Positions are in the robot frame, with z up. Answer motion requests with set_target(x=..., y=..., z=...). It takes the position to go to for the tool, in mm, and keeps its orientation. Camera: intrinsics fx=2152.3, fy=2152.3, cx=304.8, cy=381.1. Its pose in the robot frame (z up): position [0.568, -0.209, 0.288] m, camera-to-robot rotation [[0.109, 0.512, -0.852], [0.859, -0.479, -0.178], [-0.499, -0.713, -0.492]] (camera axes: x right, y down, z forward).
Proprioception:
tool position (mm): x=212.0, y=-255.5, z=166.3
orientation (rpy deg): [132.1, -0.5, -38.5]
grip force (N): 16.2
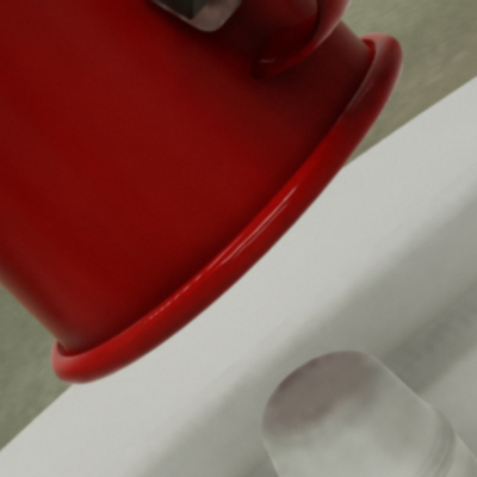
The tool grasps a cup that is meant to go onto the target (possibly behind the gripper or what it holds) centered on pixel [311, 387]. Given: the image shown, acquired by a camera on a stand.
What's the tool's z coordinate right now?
166.3 mm

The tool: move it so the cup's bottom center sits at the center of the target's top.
set_target(x=223.4, y=-260.1, z=131.1)
